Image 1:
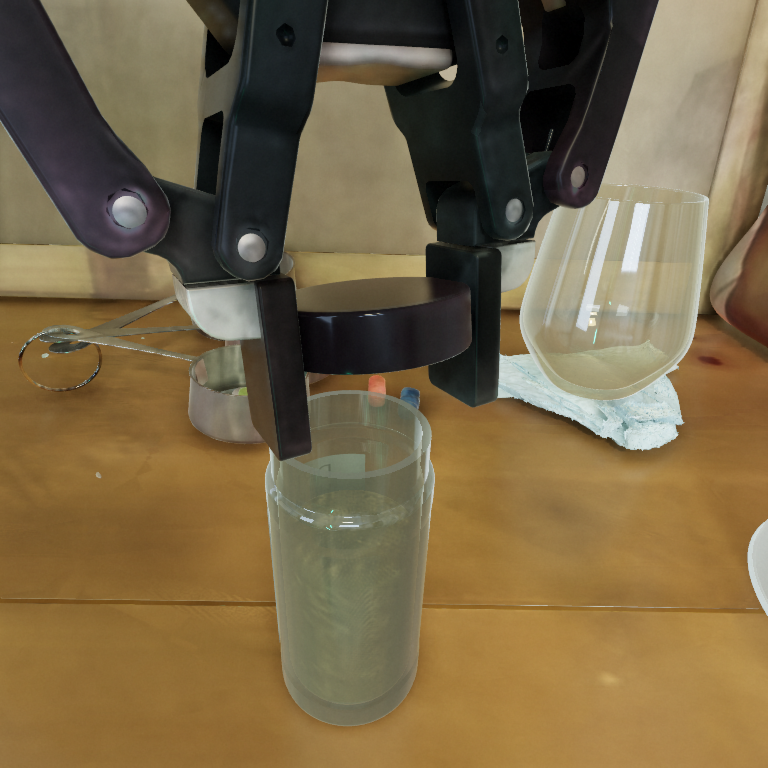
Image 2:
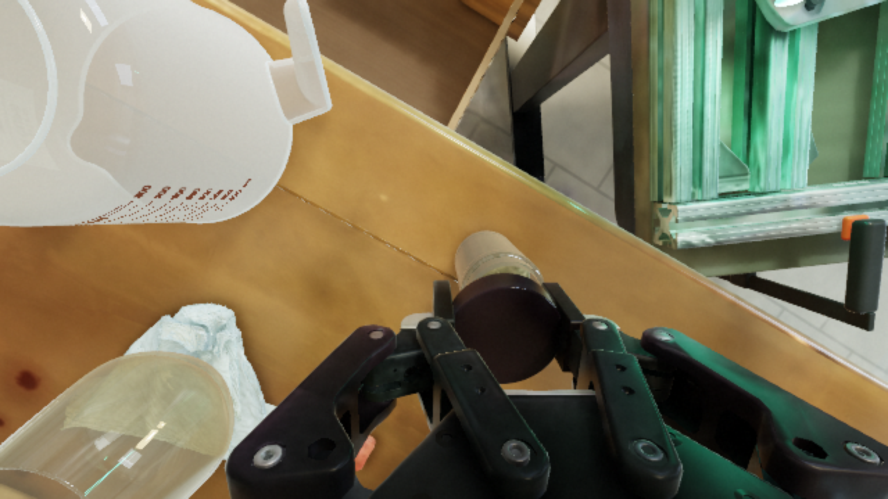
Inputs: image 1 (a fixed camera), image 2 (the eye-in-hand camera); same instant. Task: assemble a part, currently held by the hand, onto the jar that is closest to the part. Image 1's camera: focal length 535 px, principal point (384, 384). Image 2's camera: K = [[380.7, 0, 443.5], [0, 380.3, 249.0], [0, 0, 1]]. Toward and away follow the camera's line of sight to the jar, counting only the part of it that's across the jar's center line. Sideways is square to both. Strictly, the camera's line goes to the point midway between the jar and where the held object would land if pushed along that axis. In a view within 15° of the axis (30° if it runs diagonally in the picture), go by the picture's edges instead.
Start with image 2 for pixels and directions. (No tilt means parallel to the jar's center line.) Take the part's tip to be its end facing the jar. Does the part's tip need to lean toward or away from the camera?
It needs to lean away from the camera.
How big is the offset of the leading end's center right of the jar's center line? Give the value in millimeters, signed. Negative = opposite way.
-6.4
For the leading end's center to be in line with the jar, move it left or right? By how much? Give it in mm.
6.4 mm right
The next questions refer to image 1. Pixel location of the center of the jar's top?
(350, 428)
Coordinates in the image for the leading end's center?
(373, 344)
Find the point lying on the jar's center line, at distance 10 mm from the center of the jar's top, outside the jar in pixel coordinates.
(350, 391)
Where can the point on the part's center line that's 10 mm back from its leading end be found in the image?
(370, 301)
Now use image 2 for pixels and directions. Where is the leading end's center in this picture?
(500, 321)
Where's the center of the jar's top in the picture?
(507, 302)
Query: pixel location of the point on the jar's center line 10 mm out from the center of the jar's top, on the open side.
(511, 309)
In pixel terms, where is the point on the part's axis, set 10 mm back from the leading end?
(504, 335)
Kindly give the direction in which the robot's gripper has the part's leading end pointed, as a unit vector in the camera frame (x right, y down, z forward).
[-0.03, -0.37, 0.93]
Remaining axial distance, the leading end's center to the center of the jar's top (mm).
20.0 mm
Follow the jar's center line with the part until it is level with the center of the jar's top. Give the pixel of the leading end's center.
(493, 304)
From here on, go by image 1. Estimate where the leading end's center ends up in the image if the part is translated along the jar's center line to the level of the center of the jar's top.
(372, 419)
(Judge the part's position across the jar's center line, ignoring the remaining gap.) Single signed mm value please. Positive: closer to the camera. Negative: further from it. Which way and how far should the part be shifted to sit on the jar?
4.1
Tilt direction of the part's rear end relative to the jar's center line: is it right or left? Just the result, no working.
left
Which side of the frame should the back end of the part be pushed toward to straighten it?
Right
